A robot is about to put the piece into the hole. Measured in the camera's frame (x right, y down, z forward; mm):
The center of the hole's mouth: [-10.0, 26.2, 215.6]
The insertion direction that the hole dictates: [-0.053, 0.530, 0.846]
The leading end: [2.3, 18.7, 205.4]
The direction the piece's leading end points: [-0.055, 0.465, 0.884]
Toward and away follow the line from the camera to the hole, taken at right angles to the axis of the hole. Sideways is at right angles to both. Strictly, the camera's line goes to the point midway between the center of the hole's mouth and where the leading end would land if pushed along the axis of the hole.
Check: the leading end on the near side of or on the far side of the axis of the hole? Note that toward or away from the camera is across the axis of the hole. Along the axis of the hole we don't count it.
far side
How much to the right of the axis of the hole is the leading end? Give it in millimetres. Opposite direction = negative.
+11.6
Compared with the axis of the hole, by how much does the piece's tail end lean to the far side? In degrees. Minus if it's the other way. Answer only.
-4
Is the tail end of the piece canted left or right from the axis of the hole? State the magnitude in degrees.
0 degrees
